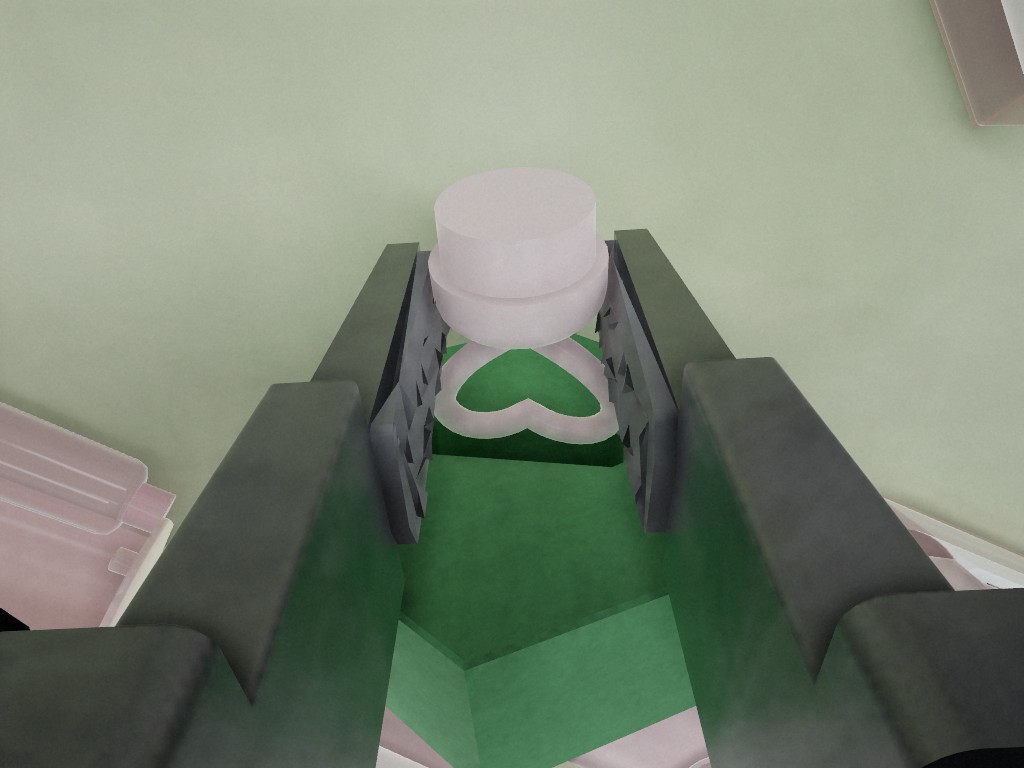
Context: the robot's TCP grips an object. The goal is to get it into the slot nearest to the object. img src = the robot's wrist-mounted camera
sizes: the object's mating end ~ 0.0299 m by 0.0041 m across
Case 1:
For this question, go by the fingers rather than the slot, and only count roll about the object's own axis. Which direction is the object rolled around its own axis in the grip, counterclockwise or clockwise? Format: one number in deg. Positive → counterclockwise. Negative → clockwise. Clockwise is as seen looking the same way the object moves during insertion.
-9
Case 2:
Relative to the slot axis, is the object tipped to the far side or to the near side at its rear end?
Near side
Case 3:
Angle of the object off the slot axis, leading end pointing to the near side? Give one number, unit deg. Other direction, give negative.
-6
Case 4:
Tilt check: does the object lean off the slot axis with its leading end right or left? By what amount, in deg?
Right, 1 deg
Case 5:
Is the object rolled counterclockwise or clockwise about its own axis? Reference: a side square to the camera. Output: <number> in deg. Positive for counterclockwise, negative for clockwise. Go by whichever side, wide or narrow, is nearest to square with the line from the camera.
-9
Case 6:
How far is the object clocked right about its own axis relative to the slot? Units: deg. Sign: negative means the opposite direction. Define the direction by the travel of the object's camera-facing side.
1
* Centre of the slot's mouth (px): [518, 442]
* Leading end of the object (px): [529, 437]
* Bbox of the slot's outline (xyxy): [413, 421, 628, 466]
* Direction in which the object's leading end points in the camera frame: [0.06, 0.75, 0.66]
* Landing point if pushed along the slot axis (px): [529, 440]
